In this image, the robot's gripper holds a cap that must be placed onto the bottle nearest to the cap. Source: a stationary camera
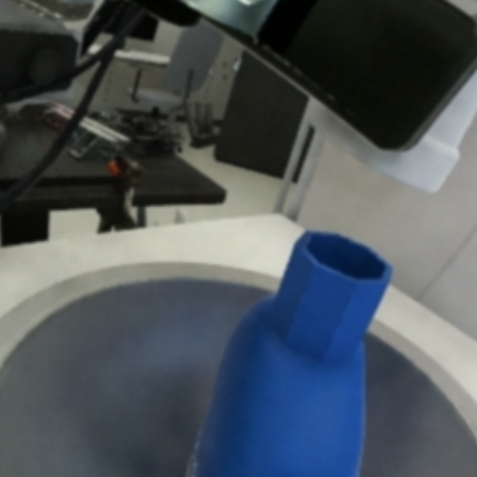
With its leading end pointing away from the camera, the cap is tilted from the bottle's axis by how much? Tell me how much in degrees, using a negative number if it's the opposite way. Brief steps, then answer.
If it were straight, the cap would be seen about 82° from end-on
It's seen about 80° from end-on
Its rear end leans 82 - 80 = 2° nearer to the camera, so its leading end points further from the camera
Final answer: 2

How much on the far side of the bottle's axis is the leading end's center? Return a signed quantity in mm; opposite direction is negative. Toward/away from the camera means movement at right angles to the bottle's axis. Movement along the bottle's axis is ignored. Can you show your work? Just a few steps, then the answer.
Leading end at [373, 151], bottle at [346, 255]
Gap along the axis ≈ 20.5 mm
Pushed straight on, it lands at [332, 255]
Its miss has a component of 4.9 px nearer to the camera
Scale that way ≈ 2.01 px/mm
Offset = 4.9 / 2.01 = 2.4 mm
Final answer: -2.4

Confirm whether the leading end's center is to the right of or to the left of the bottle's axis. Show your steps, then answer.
Leading end at [373, 151], bottle at [346, 255]
Gap along the axis ≈ 20.5 mm
Pushed straight on, it lands at [332, 255]
Its miss has a component of 12.4 px to the left
Scale that way ≈ 5.34 px/mm
Offset = 12.4 / 5.34 = 2.3 mm
Final answer: left
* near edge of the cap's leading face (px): [365, 165]
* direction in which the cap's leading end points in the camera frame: [-0.45, 0.77, 0.45]
